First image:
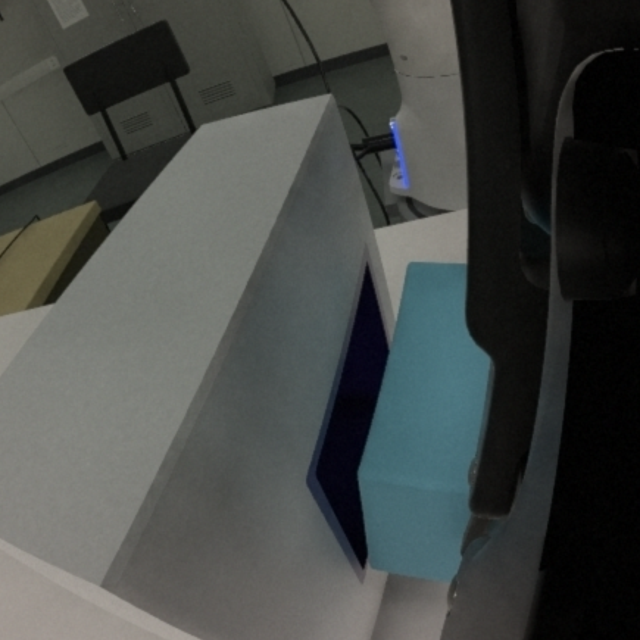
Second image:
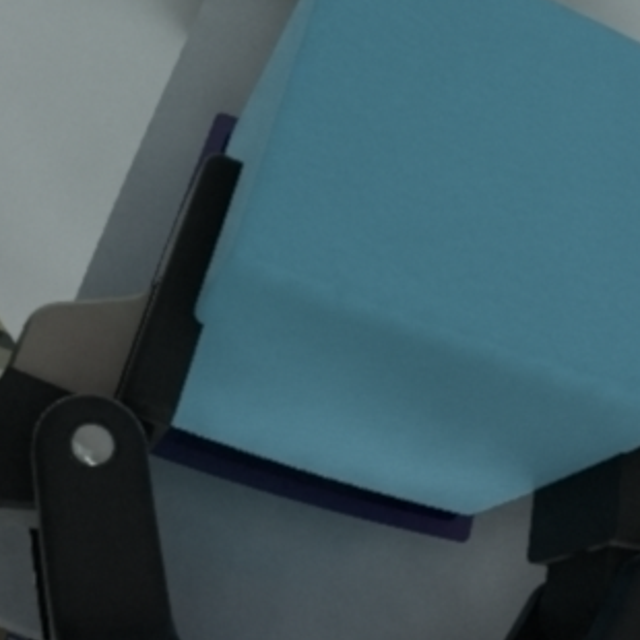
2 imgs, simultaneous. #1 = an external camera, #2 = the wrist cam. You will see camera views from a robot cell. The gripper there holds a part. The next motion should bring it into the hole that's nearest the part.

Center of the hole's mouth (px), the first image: [371, 425]
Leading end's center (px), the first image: [393, 426]
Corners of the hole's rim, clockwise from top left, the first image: [367, 258], [400, 399], [363, 572], [314, 473]
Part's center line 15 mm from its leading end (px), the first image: [450, 432]
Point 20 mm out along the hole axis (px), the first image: [446, 427]
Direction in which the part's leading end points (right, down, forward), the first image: [-0.85, -0.04, 0.52]
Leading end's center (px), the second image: [345, 315]
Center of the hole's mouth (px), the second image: [335, 322]
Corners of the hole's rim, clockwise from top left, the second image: [228, 129], [505, 231], [455, 523], [121, 423]
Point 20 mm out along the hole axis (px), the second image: [369, 288]
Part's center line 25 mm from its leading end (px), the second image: [404, 257]
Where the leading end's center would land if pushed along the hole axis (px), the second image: [335, 325]
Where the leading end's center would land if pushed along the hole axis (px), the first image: [370, 425]

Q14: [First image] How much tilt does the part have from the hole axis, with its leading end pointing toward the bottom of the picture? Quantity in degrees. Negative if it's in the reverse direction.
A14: -6

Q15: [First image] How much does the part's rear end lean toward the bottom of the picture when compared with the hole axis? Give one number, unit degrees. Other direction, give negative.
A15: 6

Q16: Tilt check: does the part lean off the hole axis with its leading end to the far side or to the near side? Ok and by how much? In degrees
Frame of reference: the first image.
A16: 3 degrees to the near side

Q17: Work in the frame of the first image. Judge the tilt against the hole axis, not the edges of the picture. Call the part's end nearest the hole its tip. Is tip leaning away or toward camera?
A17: toward
